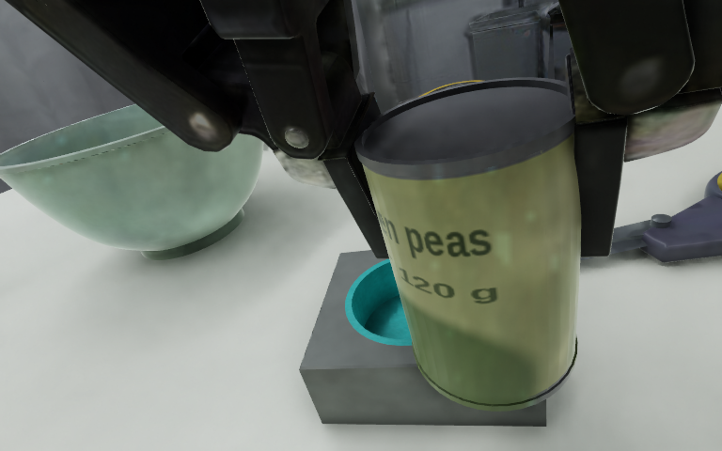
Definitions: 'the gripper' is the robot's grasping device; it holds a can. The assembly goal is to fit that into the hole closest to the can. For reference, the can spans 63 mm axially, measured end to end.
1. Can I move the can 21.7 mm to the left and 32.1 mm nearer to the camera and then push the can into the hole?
Not yet. That move goes the wrong way. Tilt the can's tail end 2.3° to the right, pivoting on its leading end. Move the can 21.7 mm to the left and 32.1 mm further from the camera. Then slide it straight in.
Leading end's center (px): (489, 337)
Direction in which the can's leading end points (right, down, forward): [0.26, 0.83, 0.50]
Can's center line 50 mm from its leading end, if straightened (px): (473, 168)
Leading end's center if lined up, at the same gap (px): (406, 276)
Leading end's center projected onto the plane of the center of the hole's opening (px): (491, 356)
